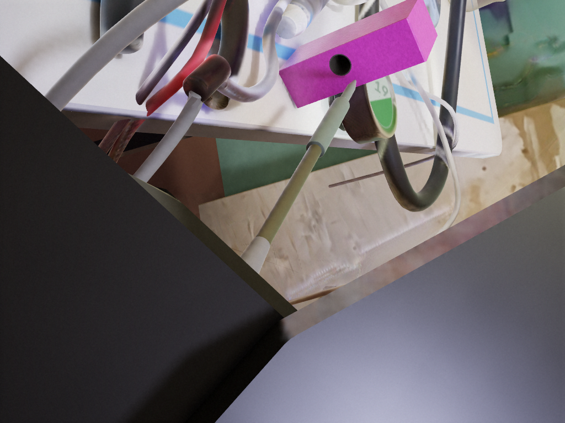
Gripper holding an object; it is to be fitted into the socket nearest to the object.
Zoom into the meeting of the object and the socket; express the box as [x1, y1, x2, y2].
[300, 30, 400, 130]
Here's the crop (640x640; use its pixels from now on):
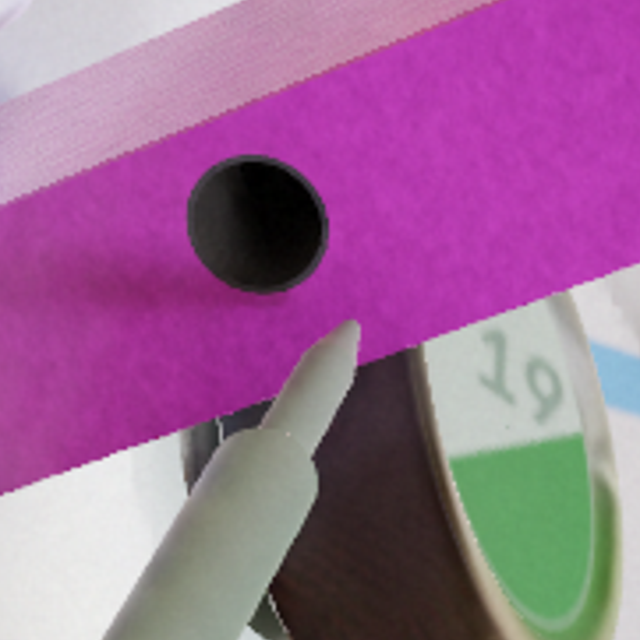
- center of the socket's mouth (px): [257, 224]
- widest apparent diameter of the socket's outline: 133 px
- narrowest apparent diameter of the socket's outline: 120 px
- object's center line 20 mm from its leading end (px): [288, 436]
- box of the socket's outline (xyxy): [193, 161, 321, 286]
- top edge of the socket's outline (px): [261, 162]
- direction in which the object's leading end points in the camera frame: [0.31, -0.54, 0.78]
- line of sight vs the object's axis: 24.6°
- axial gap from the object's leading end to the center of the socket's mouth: 6 mm
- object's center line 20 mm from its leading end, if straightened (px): [276, 449]
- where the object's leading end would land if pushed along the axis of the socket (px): [372, 292]

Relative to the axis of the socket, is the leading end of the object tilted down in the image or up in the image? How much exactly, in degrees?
3.1° down

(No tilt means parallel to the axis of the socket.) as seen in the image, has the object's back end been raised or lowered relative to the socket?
it's been raised.

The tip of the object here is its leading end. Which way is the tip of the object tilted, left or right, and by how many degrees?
Left, 2.1 degrees

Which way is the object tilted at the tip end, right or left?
Left

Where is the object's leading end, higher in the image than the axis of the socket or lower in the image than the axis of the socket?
lower

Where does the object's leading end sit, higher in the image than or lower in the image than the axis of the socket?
lower
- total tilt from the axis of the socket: 3.8°
